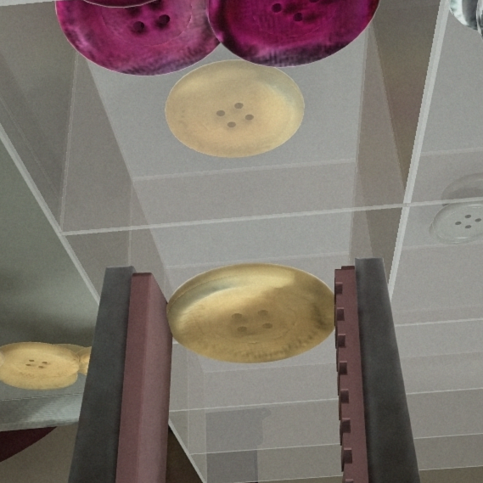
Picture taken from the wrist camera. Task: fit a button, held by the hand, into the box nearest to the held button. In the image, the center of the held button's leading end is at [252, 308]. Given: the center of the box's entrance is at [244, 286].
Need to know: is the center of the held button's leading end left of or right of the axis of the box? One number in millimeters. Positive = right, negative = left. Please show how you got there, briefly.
Leading end at [252, 308], box at [244, 286]
Gap along the axis ≈ 8.2 mm
Pushed straight in, it lands at [249, 267]
Its miss has a component of 6.5 px right
Scale that way ≈ 5.43 px/mm
Offset = 6.5 / 5.43 = 1.2 mm
Final answer: +1.2

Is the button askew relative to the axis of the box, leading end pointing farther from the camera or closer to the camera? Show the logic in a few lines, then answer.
Leading end at [252, 308]
10 mm back along its center line: [253, 359]
If it were straight, that would be at [255, 362]
The difference has a component of 2.5 px closer to the camera
At about 2.2 px/mm, that's 2.5 / 2.2 = 1.1 mm
Its tail end leans asin(1.1 / 10) = 6° that way, so its leading end points farther from the camera
Final answer: Farther

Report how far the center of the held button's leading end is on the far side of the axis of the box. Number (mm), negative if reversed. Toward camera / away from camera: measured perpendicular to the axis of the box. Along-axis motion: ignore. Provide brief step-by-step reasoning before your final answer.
Leading end at [252, 308], box at [244, 286]
Gap along the axis ≈ 8.2 mm
Pushed straight in, it lands at [249, 267]
Its miss has a component of 19.2 px closer to the camera
Scale that way ≈ 2.52 px/mm
Offset = 19.2 / 2.52 = 7.6 mm
Final answer: -7.6

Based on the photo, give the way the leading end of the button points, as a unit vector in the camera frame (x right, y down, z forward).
[-0.03, -0.80, 0.60]
